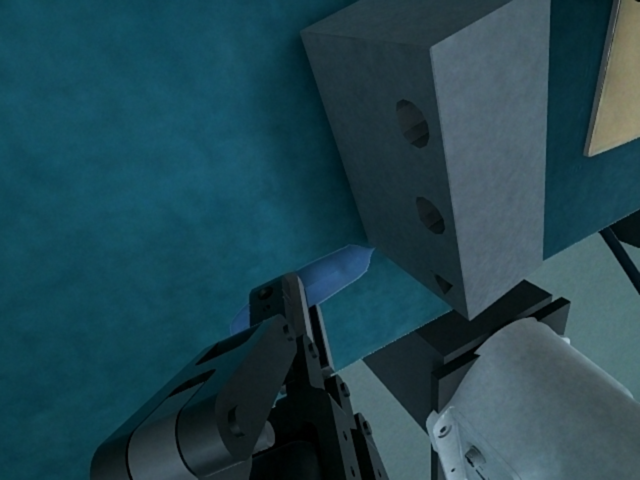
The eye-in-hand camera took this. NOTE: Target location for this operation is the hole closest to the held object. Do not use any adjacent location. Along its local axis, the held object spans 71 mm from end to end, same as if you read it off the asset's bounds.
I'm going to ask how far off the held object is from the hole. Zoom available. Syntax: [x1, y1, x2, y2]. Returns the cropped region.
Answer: [240, 80, 450, 290]
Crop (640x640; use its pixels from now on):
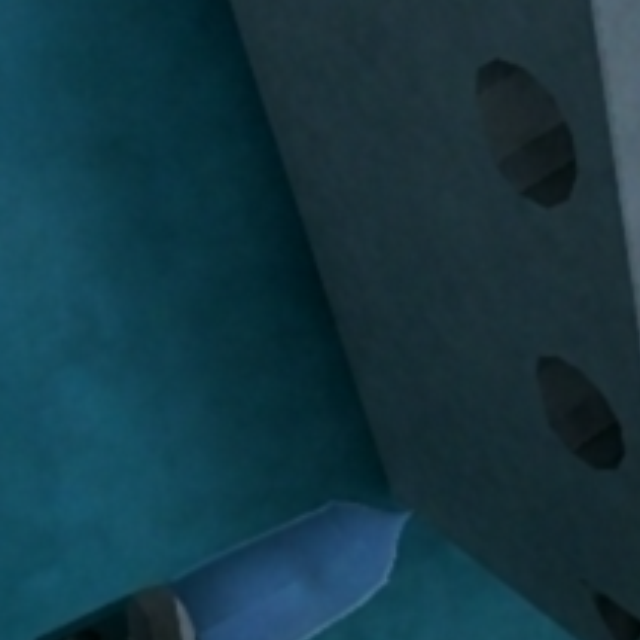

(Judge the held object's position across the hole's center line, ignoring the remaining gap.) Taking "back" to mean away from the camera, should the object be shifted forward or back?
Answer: forward

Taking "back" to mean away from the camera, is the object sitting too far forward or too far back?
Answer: too far back

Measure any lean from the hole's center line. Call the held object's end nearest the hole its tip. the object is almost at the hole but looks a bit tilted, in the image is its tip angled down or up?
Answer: its tip is angled down.

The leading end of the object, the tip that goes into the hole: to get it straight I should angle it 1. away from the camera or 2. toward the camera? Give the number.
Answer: 1

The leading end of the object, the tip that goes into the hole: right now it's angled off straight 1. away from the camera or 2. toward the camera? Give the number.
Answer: 2

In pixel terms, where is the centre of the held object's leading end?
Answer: (413, 510)

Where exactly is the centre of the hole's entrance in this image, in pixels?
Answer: (576, 414)

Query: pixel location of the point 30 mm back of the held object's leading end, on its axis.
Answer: (226, 619)

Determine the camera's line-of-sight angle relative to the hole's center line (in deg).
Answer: 64°

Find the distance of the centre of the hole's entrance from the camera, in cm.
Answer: 18.3 cm

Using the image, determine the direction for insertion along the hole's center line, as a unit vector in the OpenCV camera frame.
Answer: [0.82, -0.53, 0.22]

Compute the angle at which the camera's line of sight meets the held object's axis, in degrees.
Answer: 83°

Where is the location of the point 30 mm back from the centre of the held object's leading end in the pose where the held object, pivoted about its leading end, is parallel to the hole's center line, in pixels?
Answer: (236, 630)

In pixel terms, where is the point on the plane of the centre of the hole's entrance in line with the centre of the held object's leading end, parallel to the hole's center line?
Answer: (557, 412)
